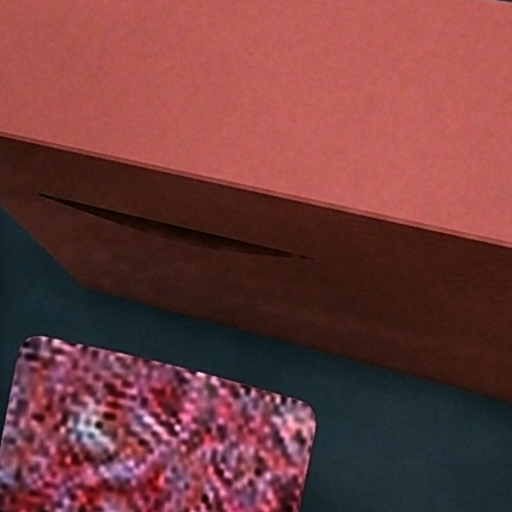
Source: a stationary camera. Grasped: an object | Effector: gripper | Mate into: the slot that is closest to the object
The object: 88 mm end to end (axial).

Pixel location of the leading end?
(170, 366)

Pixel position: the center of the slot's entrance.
(176, 233)

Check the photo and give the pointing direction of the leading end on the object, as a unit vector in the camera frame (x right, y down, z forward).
[0.19, -0.98, 0.01]

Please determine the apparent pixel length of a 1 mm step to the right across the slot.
5.4

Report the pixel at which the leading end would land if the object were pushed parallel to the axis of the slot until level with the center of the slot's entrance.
(227, 223)

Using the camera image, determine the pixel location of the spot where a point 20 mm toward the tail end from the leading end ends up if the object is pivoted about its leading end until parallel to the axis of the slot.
(126, 479)

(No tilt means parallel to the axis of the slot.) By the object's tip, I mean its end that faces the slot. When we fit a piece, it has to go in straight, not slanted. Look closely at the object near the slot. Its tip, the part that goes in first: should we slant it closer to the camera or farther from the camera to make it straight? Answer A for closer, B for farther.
B

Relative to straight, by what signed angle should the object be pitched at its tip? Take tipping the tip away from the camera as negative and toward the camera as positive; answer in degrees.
-18°

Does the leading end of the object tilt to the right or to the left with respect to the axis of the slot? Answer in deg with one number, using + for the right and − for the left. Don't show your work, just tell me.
-11

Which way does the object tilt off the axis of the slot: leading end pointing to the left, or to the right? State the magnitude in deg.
left, 11°

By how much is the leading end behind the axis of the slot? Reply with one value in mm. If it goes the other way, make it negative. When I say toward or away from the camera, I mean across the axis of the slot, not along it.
-17.0

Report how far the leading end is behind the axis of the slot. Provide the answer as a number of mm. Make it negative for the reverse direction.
-17.0
